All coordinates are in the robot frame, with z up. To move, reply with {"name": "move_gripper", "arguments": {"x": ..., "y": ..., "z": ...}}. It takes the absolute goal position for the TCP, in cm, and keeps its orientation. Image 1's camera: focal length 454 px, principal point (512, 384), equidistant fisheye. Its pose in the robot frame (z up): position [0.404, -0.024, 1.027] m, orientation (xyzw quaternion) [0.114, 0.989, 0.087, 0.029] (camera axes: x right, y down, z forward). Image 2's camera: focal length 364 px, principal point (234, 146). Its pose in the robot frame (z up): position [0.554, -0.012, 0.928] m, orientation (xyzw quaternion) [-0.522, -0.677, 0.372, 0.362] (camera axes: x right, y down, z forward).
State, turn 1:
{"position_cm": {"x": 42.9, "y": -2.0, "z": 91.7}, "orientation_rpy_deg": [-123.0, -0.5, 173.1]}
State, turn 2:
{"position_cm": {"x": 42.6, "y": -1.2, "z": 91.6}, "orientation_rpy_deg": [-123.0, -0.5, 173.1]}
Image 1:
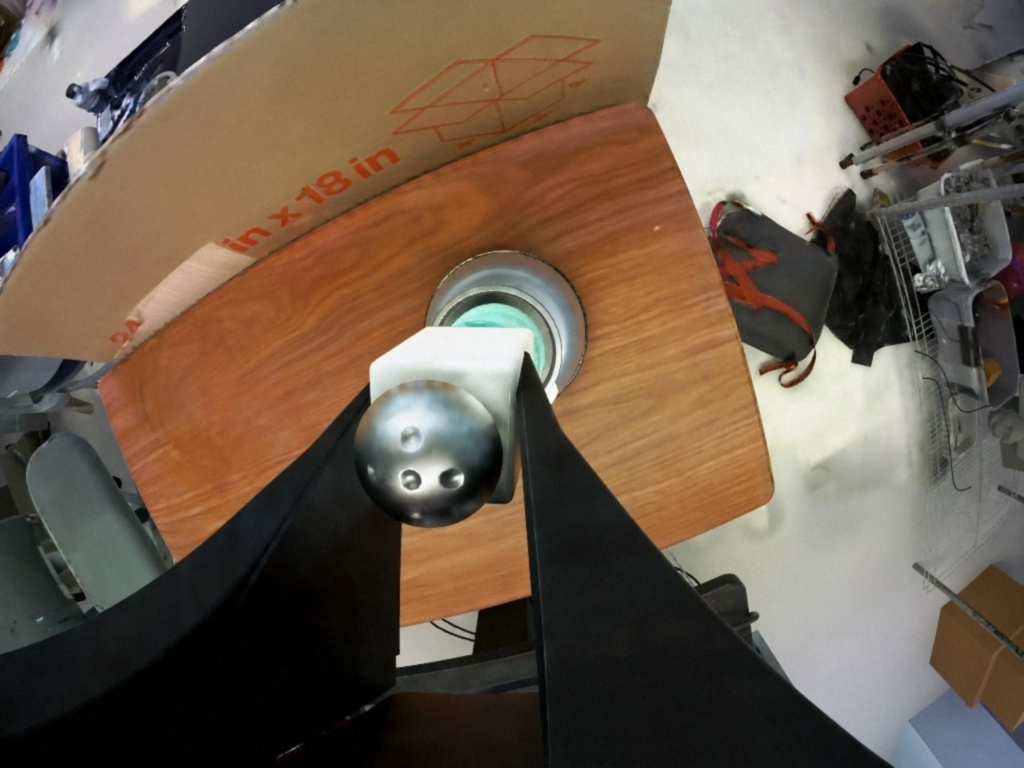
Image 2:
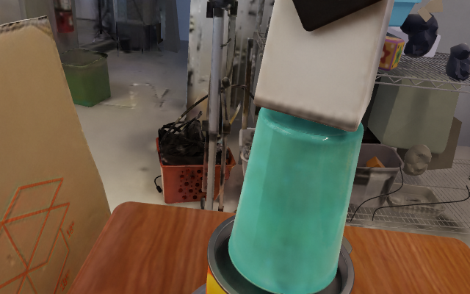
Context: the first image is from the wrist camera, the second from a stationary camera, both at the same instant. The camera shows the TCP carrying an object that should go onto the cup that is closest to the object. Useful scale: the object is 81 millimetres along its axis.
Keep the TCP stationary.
{"name": "move_gripper", "arguments": {"x": 42.6, "y": -1.2, "z": 91.6}}
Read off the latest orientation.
[-123.0, -0.5, 173.1]
